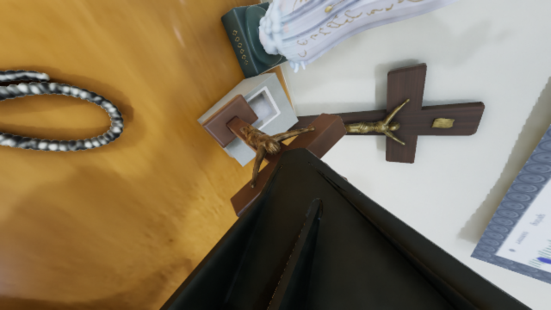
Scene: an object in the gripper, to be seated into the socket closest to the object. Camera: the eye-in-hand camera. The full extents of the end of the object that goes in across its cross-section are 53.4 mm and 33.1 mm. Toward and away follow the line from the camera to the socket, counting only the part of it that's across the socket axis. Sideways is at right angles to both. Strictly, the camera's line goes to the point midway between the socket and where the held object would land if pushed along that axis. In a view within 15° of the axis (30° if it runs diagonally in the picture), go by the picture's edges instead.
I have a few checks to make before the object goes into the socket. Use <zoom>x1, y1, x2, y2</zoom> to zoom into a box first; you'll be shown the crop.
<zoom>140, 60, 320, 240</zoom>
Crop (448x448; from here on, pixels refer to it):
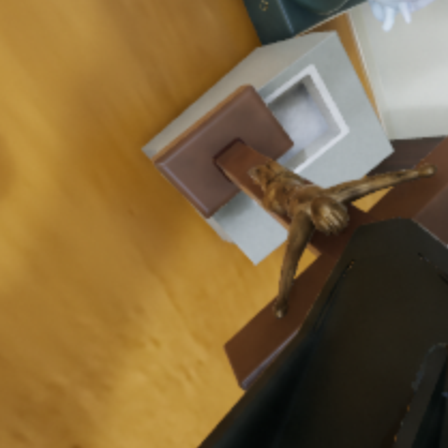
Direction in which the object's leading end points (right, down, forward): [-0.45, -0.30, 0.84]
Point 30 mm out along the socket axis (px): (308,148)
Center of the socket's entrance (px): (284,136)
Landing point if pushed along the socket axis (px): (220,148)
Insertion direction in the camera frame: [-0.46, -0.36, 0.81]
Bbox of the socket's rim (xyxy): [217, 72, 342, 197]
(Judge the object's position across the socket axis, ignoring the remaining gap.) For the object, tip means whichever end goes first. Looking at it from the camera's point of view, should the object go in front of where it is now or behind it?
behind
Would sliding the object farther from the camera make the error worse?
No
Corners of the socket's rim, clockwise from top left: (217,141), (308,72), (342,132), (260,197)
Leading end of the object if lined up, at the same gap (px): (286,137)
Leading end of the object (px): (222,149)
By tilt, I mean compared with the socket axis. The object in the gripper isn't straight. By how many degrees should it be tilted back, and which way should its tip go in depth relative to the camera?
3°, tip toward the camera
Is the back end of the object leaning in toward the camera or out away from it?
toward
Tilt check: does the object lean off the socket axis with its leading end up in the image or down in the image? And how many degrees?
3 degrees down
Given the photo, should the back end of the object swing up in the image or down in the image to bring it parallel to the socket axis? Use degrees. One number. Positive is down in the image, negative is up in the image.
3
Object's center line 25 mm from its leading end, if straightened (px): (236,161)
